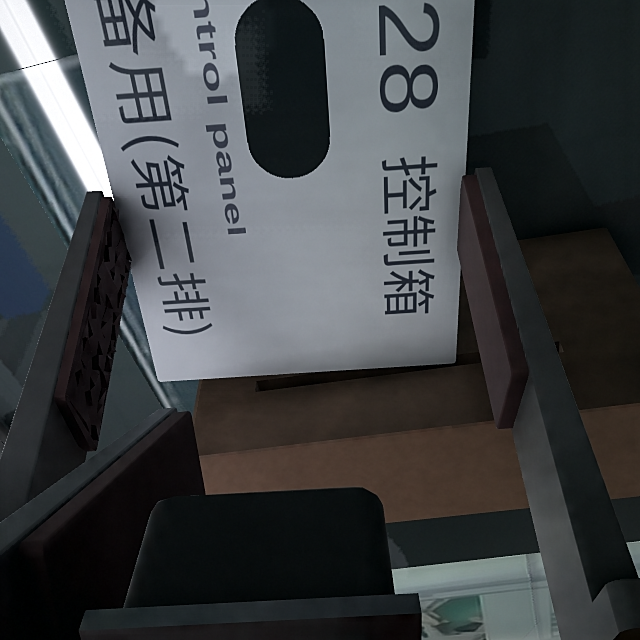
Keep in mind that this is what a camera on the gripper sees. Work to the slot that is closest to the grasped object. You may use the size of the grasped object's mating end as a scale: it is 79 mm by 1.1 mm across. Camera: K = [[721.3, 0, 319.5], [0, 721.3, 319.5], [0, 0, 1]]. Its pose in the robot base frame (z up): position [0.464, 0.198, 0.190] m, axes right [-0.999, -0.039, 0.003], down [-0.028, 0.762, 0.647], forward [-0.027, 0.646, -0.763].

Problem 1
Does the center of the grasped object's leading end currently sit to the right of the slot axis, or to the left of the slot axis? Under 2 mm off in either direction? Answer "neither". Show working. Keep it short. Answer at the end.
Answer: Leading end at [306, 372], slot at [404, 367]
Gap along the axis ≈ 4.9 mm
Pushed straight in, it lands at [309, 385]
Its miss has a component of 96.8 px left
Scale that way ≈ 3.73 px/mm
Offset = 96.8 / 3.73 = 26.0 mm
So: Left

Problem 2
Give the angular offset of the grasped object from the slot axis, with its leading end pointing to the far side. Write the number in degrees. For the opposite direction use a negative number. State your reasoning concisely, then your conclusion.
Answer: If it were straight, the grasped object would be seen about 47° from end-on
It's seen about 52° from end-on
Its tail end leans 52 - 47 = 5° to the far side, so its leading end points to the near side
So: -5

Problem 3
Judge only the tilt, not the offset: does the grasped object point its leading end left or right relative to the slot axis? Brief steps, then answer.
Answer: Leading end at [306, 372]
50 mm back along its center line: [289, 199]
If it were straight, that would be at [262, 213]
The difference has a component of 28.5 px right
At about 4.46 px/mm, that's 28.5 / 4.46 = 6.4 mm
Its tail end leans asin(6.4 / 50) = 7° that way, so its leading end points left
So: Left

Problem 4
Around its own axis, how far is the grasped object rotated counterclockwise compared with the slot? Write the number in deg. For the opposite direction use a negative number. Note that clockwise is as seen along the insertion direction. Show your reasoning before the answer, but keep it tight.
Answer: Across its leading end, its midline runs from [158, 381] to [455, 363]
Matched to the slot, that would run from [159, 378] to [456, 366]
So it's rolled about 2° counterclockwise
So: 2

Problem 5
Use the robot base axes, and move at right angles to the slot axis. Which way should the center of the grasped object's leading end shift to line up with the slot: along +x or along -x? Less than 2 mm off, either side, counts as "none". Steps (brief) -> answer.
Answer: Move right ≈ 26.0 mm, along [-0.97, -0.22, -0.10]
Move to the far side ≈ -0.6 mm, along [0.10, 0.02, -0.99]
x: 26.0 × -0.97 + -0.6 × 0.1 = -25.3 mm
So: -x

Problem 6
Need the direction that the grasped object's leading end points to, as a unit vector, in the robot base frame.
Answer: [-0.10, 0.99, 0.11]

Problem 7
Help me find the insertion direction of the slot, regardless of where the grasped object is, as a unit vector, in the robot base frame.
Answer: [-0.22, 0.98, 0.00]

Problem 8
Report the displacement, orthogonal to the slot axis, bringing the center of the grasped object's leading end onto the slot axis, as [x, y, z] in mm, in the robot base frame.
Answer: [-25.3, -5.7, -2.1]

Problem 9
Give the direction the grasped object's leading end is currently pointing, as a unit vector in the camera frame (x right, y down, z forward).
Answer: [0.06, 0.82, 0.56]

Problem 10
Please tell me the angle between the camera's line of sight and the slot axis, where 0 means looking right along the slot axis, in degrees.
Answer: 46°

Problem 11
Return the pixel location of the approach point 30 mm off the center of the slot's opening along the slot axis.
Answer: [391, 278]

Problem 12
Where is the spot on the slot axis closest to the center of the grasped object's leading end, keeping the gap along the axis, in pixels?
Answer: [402, 353]
